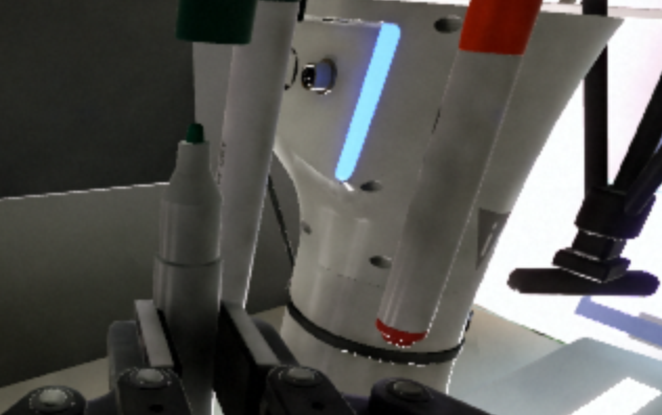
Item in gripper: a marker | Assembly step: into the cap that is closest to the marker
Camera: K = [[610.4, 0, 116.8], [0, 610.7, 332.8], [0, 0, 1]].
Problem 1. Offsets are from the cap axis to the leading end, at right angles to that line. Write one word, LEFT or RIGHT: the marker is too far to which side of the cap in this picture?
LEFT
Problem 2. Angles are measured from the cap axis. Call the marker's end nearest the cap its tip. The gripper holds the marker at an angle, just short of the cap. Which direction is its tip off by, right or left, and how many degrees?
Left, 3 degrees
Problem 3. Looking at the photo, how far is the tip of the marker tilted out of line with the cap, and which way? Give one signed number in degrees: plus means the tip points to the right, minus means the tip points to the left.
-3°
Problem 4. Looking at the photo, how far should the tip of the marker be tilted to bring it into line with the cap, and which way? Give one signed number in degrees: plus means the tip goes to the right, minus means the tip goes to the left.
3°
